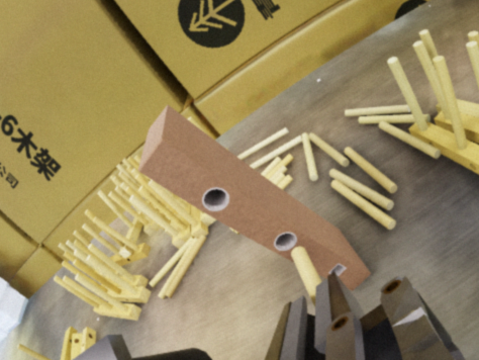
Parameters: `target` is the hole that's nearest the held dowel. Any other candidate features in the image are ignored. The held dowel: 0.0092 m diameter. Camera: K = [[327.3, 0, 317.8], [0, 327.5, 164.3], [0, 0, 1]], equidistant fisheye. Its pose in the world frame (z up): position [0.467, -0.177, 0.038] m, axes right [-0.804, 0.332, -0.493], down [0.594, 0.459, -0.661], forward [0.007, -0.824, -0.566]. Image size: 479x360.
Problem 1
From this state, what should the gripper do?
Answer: Move the held dowel 4.1 mm to the left and 5.2 mm toward the viewer. Then guide it straight in.
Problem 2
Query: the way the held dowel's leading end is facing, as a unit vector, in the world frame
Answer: [0.03, -1.00, -0.01]
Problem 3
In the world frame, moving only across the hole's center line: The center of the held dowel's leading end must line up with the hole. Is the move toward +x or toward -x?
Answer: +x
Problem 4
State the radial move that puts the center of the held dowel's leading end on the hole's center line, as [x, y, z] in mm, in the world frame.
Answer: [2.6, 0.1, 6.1]
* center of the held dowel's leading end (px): [298, 251]
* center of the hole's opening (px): [285, 241]
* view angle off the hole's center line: 42.8°
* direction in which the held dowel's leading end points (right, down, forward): [-0.35, -0.43, 0.83]
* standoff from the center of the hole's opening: 7.6 mm
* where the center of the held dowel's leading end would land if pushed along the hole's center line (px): [294, 244]
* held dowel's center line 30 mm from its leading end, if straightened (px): [315, 285]
